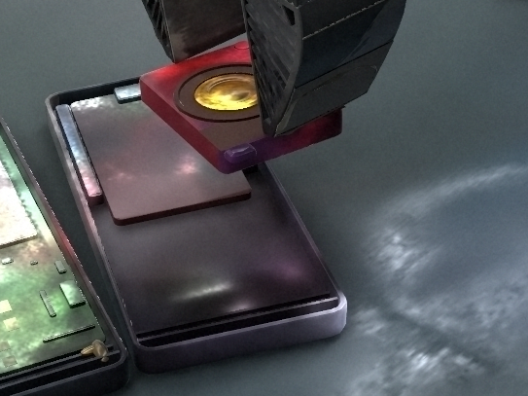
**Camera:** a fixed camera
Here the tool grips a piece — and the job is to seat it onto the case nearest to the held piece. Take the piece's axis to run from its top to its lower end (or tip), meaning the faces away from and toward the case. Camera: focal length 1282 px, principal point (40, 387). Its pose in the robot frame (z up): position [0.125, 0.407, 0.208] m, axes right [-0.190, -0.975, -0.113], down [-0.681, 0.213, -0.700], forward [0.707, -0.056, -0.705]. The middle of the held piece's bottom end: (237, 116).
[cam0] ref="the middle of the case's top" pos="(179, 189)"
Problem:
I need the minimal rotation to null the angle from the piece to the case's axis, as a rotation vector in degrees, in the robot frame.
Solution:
[1, -5, 0]
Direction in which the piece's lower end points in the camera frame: [0.15, 0.75, 0.64]
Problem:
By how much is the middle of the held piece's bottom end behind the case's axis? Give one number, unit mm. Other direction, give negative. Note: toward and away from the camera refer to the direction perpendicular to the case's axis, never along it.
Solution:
+7.4
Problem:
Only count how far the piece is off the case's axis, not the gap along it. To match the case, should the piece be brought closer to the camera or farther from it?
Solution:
Closer
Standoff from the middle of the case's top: 16.2 mm
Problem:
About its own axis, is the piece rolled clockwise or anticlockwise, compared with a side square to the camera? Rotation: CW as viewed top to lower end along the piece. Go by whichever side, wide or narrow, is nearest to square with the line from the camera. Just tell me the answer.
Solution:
Anticlockwise
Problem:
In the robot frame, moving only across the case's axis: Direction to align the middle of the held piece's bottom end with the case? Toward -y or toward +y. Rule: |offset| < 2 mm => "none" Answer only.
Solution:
+y
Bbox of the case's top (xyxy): [40, 59, 354, 356]
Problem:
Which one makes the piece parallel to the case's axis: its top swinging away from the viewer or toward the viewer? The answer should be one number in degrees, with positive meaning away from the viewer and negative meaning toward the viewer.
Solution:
-4
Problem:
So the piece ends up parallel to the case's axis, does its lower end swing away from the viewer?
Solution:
Yes
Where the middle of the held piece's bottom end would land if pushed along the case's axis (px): (238, 169)
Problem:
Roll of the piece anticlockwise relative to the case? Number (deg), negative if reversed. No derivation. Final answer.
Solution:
+12
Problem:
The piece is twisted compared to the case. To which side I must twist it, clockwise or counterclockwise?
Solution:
Clockwise
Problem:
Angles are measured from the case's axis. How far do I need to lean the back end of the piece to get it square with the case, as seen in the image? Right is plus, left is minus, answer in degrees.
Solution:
3°
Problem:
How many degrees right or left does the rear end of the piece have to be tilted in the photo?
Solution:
3° right.
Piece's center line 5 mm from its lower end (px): (236, 98)
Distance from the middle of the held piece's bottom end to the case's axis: 16.9 mm
